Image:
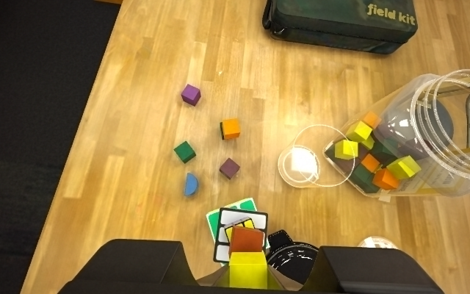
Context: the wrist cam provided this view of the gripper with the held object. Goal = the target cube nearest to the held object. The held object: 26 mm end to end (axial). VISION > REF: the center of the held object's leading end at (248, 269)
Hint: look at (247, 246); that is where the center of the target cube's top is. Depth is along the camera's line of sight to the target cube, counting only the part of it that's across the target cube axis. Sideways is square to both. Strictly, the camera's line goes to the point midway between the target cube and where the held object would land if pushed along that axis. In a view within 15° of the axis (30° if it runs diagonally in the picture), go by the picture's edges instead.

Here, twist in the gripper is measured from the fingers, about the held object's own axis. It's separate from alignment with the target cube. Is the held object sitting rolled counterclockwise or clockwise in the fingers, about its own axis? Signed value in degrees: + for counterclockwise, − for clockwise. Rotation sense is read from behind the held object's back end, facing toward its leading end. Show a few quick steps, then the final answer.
Across its leading end, its midline runs from (231, 269) to (264, 269)
Square in the fingers, that would run from (231, 269) to (264, 270)
So it's rolled about 2° counterclockwise
Final answer: 2
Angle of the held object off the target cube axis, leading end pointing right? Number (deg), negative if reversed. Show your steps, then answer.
Leading end at (248, 269)
20 mm back along its center line: (248, 281)
If it were straight, that would be at (252, 279)
The difference has a component of 4.7 px left
At about 1.52 px/mm, that's 4.7 / 1.52 = 3.1 mm
Its back end leans asin(3.1 / 20) = 9° that way, so its leading end points right
Final answer: 9
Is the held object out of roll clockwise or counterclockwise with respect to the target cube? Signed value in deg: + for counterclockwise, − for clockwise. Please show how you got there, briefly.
Across its leading end, its midline runs from (231, 269) to (264, 269)
Matched to the target cube, that would run from (232, 266) to (264, 273)
So it's rolled about 10° counterclockwise
Final answer: 10
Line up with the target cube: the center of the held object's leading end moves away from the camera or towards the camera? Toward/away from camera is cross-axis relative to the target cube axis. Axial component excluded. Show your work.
Leading end at (248, 269), target cube at (247, 246)
Gap along the axis ≈ 7.7 mm
Pushed straight on, it lands at (247, 266)
Its miss has a component of 16.7 px away from the camera
Scale that way ≈ 1.32 px/mm
Offset = 16.7 / 1.32 = 12.7 mm
Final answer: towards
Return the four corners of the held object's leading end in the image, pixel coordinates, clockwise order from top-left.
(231, 251), (264, 251), (265, 288), (232, 288)
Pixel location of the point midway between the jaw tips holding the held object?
(246, 269)
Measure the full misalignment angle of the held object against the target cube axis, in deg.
9 deg
